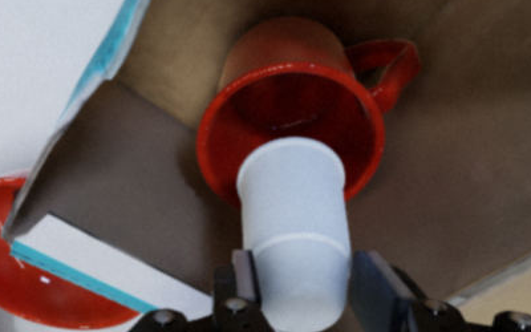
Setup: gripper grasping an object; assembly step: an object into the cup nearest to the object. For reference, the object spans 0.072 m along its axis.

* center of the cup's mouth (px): (287, 153)
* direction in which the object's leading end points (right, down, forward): [0.08, -0.73, 0.68]
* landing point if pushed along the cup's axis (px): (287, 140)
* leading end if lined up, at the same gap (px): (289, 192)
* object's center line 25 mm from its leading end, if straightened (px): (291, 218)

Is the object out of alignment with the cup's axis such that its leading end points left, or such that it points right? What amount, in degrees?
1 degree left

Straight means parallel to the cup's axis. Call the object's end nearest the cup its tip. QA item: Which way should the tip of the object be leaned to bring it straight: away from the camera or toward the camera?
The tip should be leaned 2° away from the camera.

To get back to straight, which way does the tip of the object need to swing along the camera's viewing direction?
Away from the camera

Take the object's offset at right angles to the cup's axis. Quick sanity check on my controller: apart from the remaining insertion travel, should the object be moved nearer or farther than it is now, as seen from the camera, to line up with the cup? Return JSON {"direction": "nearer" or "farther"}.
{"direction": "farther"}

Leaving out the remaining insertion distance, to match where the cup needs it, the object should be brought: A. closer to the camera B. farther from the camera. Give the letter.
B
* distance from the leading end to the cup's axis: 7 mm
